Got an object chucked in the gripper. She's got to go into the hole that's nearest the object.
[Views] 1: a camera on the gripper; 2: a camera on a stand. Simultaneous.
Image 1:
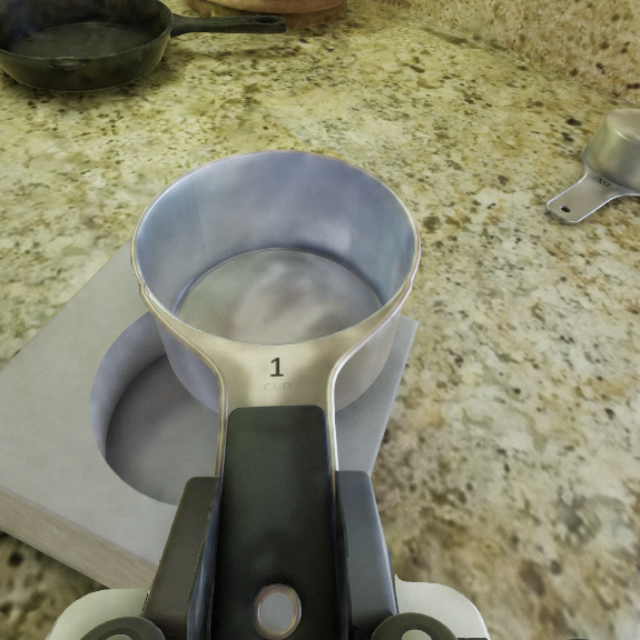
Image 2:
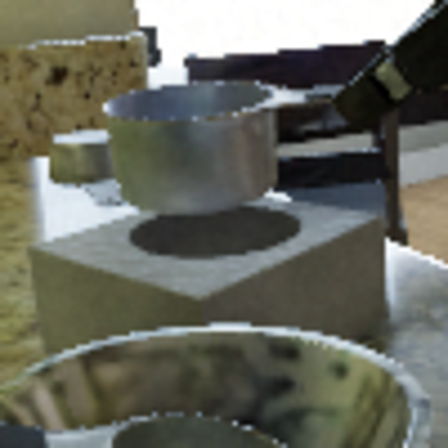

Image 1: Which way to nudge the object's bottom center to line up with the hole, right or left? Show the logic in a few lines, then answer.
Bottom at (280, 323), hole at (216, 381)
Gap along the axis ≈ 13.6 mm
Pushed straight in, it lands at (278, 346)
Its miss has a component of 62.1 px right
Scale that way ≈ 2.77 px/mm
Offset = 62.1 / 2.77 = 22.4 mm
Final answer: left
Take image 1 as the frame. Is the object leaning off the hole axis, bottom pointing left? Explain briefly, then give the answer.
Bottom at (280, 323)
50 mm back along its center line: (277, 219)
If it were straight, that would be at (286, 221)
The difference has a component of 9.2 px left
At about 3.33 px/mm, that's 9.2 / 3.33 = 2.8 mm
Its top leans asin(2.8 / 50) = 3° that way, so its bottom points right
Final answer: no
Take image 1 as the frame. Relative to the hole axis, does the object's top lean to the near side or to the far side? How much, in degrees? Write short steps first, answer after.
If it were straight, the object would be seen about 37° from end-on
It's seen about 38° from end-on
Its top leans 38 - 37 = 1° to the far side, so its bottom points to the near side
Final answer: far side, 1°
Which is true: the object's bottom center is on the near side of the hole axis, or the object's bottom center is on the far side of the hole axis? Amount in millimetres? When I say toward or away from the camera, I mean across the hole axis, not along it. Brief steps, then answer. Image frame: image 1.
Image 1: bottom at (280, 323), hole at (216, 381)
Image 2: bottom at (198, 189), hole at (214, 229)
Let g be the gap along the axis, d the offset away from image 1's camera, and s the offset to the right in image 1
s ≈ 22.5 mm
In image 1 it looks 17.2 mm out along the axis: 0.53 g + 0.84 d - 0.09 s = 17.2
In image 2 it looks 20.6 mm out along the axis: 0.96 g + 0.09 d + 0.28 s = 20.6
Solving: g = 13.6 mm, d = 14.3 mm
Final answer: far side, 14.3 mm
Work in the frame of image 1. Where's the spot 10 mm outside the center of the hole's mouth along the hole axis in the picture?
(215, 365)
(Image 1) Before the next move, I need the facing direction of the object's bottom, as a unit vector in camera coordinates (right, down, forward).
[-0.02, 0.76, 0.65]
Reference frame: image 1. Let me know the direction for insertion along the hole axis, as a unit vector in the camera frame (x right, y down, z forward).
[-0.08, 0.75, 0.66]
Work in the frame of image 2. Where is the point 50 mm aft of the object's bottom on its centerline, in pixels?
(188, 91)
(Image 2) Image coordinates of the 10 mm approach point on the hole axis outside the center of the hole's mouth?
(213, 209)
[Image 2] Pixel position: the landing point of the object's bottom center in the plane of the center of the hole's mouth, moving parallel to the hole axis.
(200, 215)
